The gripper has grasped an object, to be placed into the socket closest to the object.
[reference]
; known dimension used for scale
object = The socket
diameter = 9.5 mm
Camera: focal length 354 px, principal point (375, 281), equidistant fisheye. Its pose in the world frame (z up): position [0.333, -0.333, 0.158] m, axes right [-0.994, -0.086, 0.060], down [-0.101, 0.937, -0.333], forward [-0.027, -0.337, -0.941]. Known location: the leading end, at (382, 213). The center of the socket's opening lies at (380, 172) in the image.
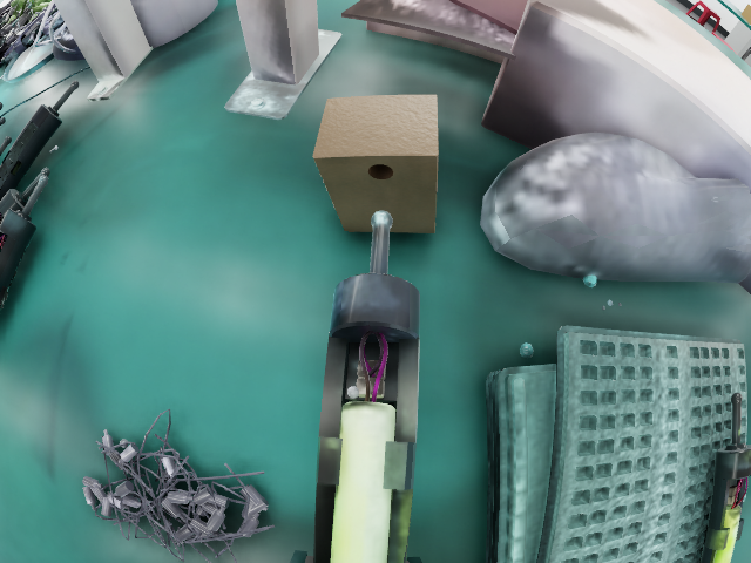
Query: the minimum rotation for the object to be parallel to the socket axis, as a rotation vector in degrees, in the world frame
[-9, 0, -1]
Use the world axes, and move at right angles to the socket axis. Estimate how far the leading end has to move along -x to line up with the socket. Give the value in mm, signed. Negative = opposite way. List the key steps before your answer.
Move right ≈ -2.0 mm, along [-1.00, 0.00, 0.02]
Move to the far side ≈ -4.3 mm, along [-0.02, 0.00, -1.00]
x: -2.0 × -1.0 + -4.3 × -0.02 = 2.1 mm
Answer: -2.1
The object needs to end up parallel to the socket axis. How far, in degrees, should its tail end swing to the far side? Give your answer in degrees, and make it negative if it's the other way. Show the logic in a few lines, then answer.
If it were straight, the object would be seen about 59° from end-on
It's seen about 50° from end-on
Its tail end leans 59 - 50 = 9° to the near side, so its leading end points to the far side
Answer: +9
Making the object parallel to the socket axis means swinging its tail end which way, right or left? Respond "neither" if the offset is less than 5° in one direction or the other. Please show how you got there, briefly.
Leading end at (382, 213)
50 mm back along its center line: (373, 347)
If it were straight, that would be at (369, 352)
The difference has a component of 3.2 px right
At about 3.32 px/mm, that's 3.2 / 3.32 = 1.0 mm
Its tail end leans asin(1.0 / 50) = 1° that way, so its leading end points left
Answer: neither
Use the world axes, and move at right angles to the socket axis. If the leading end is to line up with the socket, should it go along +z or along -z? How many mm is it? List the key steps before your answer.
Move right ≈ -2.0 mm, along [-1.00, 0.00, 0.02]
Move to the far side ≈ -4.3 mm, along [-0.02, 0.00, -1.00]
z: -2.0 × 0.02 + -4.3 × -1.0 = 4.3 mm
Answer: +z, 4.3 mm
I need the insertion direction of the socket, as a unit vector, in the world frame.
[0.00, -1.00, 0.00]
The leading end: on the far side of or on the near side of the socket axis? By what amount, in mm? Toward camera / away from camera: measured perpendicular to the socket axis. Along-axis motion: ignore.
Far side, 4.3 mm
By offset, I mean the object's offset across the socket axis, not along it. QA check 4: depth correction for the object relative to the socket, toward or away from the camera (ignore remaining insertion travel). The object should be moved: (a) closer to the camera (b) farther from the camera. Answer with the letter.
a
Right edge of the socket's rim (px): (393, 173)
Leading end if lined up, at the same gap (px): (377, 206)
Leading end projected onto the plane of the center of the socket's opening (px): (385, 179)
